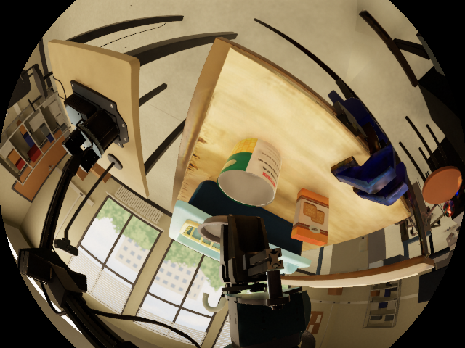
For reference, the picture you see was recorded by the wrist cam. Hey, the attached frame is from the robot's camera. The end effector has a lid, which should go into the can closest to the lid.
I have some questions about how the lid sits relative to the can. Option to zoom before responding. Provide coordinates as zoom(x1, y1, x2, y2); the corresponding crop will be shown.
zoom(170, 120, 290, 240)
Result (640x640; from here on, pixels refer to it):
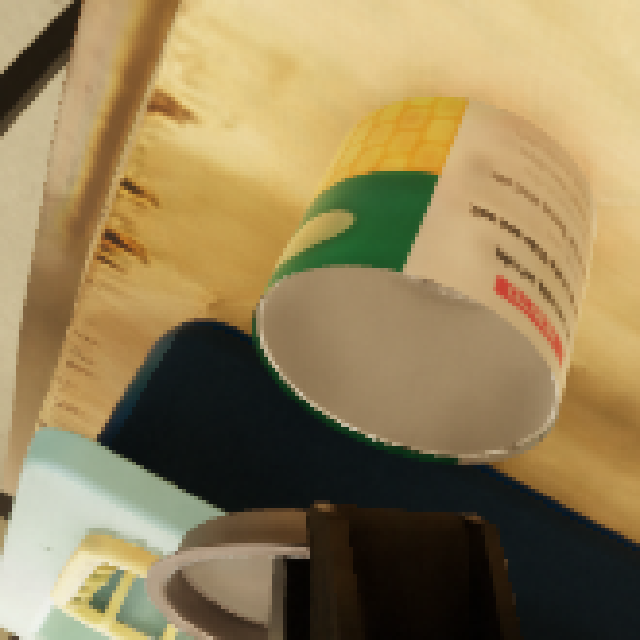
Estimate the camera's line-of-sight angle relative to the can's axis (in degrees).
57°
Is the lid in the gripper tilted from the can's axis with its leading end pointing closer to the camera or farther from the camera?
farther
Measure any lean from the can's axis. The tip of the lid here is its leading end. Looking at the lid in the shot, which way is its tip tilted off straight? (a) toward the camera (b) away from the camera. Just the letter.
b
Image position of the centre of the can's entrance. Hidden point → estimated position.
[403, 370]
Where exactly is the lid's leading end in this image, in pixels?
[332, 582]
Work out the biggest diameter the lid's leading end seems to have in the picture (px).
314 px
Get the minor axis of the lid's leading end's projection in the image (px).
119 px
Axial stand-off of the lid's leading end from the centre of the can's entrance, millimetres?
45.6 mm
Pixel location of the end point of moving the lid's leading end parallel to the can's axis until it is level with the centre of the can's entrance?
[405, 385]
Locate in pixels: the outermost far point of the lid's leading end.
[315, 630]
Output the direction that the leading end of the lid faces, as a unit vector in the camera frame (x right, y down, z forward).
[0.14, -0.73, 0.67]
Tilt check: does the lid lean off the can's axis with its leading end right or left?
left
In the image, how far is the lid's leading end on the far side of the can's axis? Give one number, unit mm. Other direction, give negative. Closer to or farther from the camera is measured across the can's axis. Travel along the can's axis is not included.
5.3
